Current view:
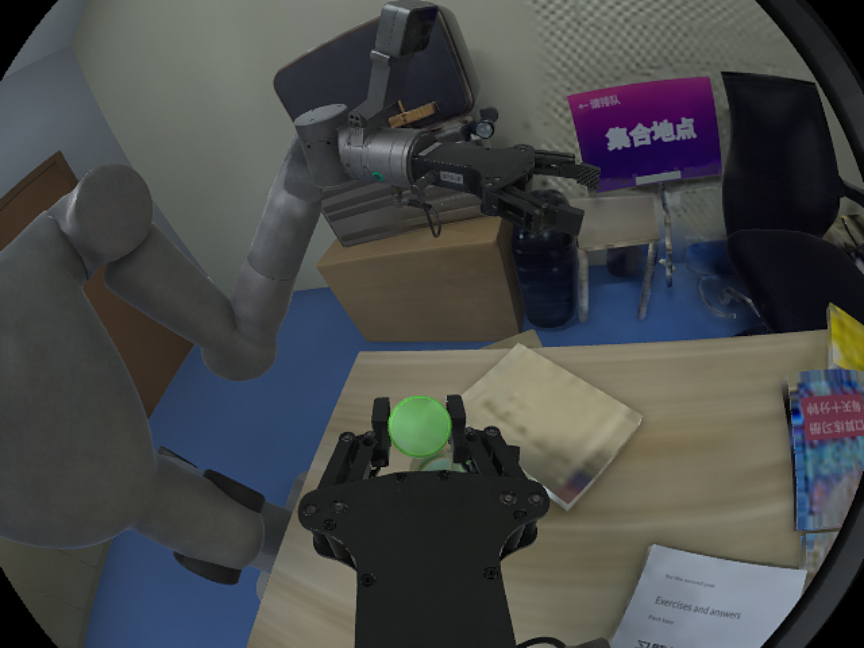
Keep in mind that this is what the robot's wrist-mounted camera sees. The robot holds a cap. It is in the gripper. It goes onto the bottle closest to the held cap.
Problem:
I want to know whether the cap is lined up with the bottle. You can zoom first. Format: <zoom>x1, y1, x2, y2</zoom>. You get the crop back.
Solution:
<zoom>360, 380, 510, 530</zoom>
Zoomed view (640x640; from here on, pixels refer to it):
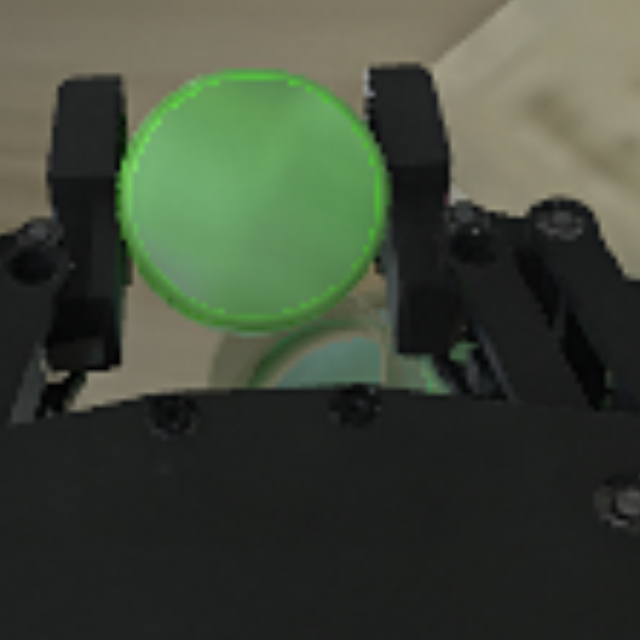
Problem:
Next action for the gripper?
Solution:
Swing the cap's back end 20° left and 21° up in the image, pivoting on its leading end. Shift the cap 15 mm down in the image. Then push it straight on.
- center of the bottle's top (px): (297, 372)
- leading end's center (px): (250, 211)
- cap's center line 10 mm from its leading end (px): (250, 201)
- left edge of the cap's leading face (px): (124, 224)
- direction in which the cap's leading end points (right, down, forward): [-0.03, 0.41, 0.91]
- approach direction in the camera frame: [0.33, 0.67, 0.67]
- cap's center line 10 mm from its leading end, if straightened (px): (219, 173)
